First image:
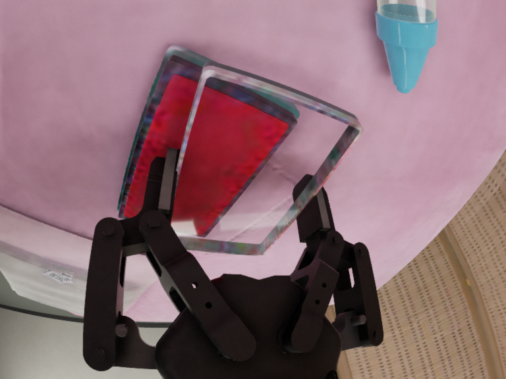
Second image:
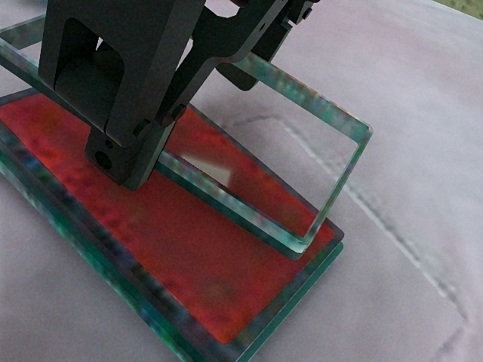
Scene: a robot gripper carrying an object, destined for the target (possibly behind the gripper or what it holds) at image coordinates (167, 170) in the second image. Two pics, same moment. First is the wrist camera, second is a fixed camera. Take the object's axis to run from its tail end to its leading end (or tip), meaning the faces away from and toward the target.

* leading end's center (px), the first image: [243, 185]
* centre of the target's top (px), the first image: [190, 177]
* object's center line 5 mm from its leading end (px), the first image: [244, 192]
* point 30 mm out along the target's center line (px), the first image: [188, 219]
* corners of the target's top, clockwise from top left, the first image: [166, 59], [303, 120], [206, 239], [116, 218]
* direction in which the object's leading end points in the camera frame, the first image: [-0.11, -0.75, 0.65]
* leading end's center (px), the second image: [196, 104]
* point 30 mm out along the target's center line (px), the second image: [184, 107]
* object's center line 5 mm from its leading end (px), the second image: [199, 94]
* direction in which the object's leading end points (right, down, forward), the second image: [-0.30, 0.63, 0.72]
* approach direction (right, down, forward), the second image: [-0.29, 0.64, 0.71]
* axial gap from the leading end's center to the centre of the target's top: 8.8 mm
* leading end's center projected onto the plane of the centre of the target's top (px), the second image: [191, 120]
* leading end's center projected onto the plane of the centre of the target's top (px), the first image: [242, 174]
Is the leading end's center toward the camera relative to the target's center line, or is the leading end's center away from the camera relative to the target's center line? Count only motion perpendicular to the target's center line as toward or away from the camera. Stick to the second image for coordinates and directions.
away
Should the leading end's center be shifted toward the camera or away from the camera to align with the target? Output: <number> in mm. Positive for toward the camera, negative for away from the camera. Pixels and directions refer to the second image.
30.3
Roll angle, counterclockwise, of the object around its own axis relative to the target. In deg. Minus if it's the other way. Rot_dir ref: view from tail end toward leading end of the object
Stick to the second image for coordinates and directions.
10
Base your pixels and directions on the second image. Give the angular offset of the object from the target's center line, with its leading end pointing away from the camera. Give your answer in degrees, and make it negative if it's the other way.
1
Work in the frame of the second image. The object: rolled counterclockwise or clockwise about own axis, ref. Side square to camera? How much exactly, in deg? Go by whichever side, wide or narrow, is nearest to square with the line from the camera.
clockwise, 23°
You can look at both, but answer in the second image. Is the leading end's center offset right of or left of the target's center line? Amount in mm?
right, 3.6 mm
